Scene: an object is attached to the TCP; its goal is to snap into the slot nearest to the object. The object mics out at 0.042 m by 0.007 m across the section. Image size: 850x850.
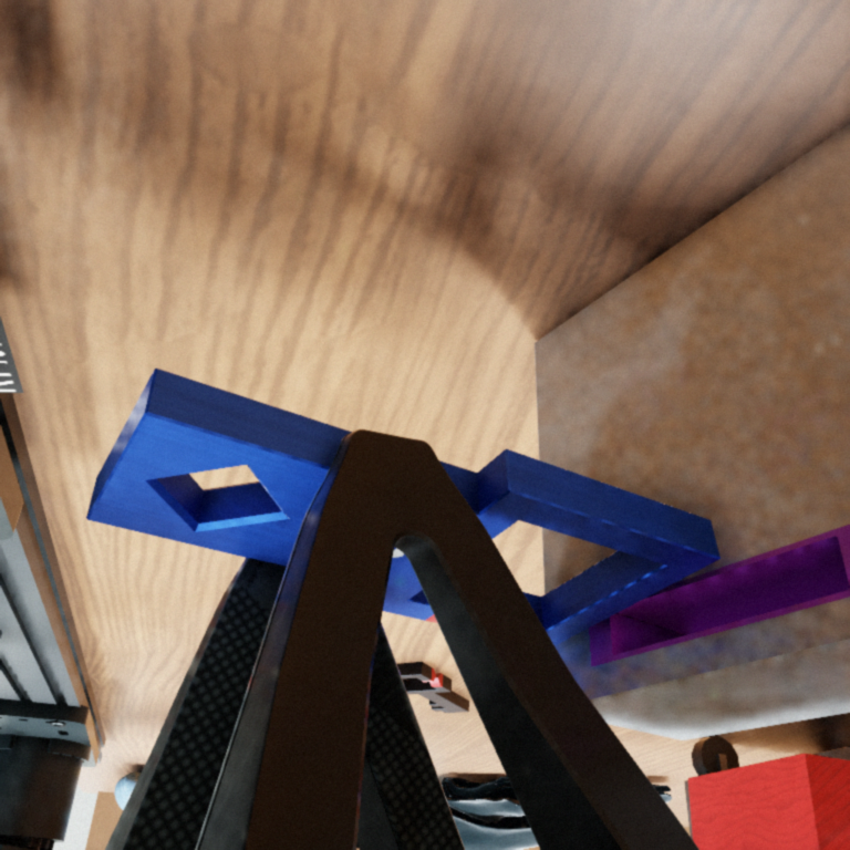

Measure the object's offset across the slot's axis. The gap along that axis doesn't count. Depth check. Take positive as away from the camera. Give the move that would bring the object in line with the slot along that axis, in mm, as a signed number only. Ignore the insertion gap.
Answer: -17.1
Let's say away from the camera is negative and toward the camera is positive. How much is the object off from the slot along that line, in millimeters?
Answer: -17.1 mm
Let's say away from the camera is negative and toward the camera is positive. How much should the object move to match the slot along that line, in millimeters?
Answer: +17.1 mm
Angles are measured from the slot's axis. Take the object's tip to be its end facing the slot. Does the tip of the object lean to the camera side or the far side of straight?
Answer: It leans to the camera side, by 4°.
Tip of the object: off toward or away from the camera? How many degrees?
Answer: Toward, 4°
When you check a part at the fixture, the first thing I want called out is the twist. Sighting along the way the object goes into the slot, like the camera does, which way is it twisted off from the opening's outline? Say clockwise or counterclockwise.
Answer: counterclockwise
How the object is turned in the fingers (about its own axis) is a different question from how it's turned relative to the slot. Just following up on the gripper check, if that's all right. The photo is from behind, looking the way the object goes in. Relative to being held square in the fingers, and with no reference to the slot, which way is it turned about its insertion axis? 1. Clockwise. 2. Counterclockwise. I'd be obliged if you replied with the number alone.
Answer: 2
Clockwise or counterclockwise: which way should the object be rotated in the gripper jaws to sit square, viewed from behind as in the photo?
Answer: Clockwise
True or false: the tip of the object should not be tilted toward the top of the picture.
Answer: True
